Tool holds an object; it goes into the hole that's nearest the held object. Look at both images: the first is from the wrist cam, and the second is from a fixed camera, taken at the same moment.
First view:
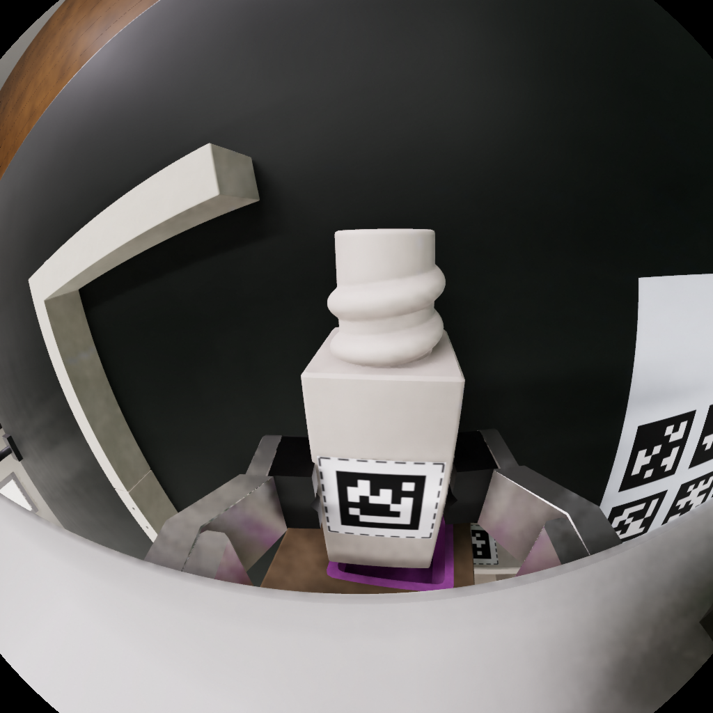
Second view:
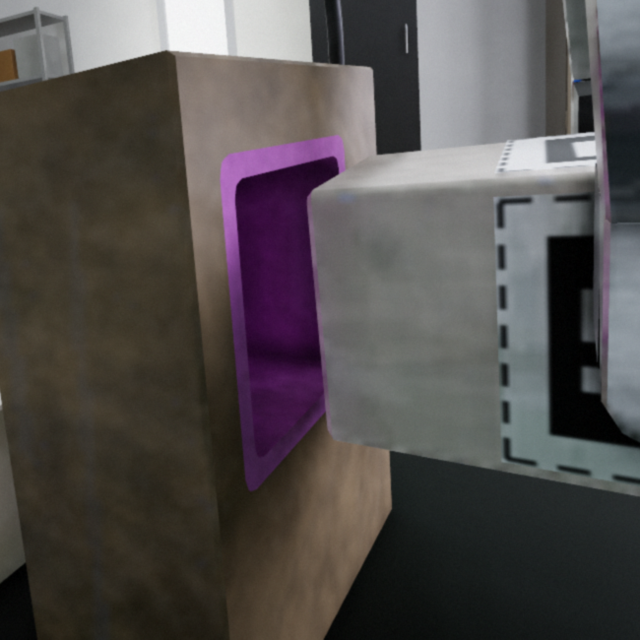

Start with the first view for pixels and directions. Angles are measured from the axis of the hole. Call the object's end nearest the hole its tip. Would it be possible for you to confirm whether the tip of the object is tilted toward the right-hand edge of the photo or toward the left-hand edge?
It is tilted toward the right-hand edge.
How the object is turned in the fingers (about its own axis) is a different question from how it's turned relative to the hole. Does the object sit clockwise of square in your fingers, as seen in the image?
Yes
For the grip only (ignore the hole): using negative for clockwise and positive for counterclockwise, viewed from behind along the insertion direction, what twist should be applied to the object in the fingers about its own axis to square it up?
7°
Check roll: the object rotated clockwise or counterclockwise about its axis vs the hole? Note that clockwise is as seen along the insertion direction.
Counterclockwise
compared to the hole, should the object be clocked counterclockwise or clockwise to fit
clockwise
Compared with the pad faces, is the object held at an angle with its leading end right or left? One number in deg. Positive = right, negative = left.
0
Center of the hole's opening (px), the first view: (396,538)
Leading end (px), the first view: (383,529)
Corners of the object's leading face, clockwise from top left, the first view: (345,493), (428,498), (429,569), (328,562)
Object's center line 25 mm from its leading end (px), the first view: (384,475)
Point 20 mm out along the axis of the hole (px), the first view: (404,499)
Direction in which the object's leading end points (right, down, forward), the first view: [0.03, 0.93, 0.37]
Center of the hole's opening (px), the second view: (302,290)
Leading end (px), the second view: (348,282)
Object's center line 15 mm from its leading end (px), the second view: (485,286)
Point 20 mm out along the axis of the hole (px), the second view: (485,302)
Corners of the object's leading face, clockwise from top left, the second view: (303,191), (366,155), (379,345), (326,441)
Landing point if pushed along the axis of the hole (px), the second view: (315,281)
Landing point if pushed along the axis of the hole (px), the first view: (381,536)
